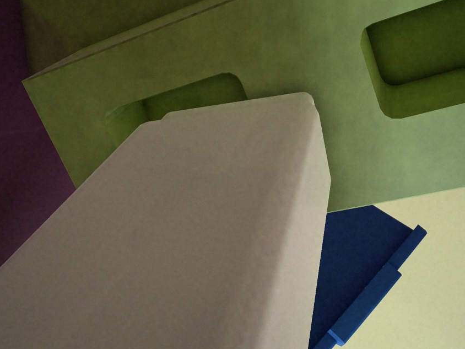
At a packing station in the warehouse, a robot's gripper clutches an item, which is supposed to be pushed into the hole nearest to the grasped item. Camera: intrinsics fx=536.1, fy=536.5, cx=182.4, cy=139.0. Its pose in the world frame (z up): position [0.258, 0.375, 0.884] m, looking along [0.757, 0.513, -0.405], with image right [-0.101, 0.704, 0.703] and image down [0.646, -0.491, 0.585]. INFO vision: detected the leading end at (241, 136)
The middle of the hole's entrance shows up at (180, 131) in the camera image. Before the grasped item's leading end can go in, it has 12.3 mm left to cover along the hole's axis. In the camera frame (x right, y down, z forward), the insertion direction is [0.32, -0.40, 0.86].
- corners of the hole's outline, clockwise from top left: (100, 112), (235, 68), (268, 151), (134, 184)
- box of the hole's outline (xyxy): [100, 68, 268, 184]
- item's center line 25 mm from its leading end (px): (211, 191)
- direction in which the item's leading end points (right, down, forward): [0.30, -0.40, 0.86]
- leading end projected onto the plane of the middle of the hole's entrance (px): (252, 116)
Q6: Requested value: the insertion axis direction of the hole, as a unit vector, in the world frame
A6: [0.36, 0.86, -0.36]
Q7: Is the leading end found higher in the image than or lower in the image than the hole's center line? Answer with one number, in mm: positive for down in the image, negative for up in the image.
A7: -6.6
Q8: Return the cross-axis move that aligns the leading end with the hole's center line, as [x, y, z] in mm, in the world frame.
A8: [10.2, -9.7, -13.4]
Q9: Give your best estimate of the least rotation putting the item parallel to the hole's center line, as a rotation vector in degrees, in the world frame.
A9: [1, 0, 1]
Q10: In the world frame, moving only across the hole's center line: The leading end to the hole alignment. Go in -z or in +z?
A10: -z
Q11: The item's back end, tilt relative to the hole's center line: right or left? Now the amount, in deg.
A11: right, 1 deg
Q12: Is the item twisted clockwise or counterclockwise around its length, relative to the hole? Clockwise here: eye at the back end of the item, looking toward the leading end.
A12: clockwise
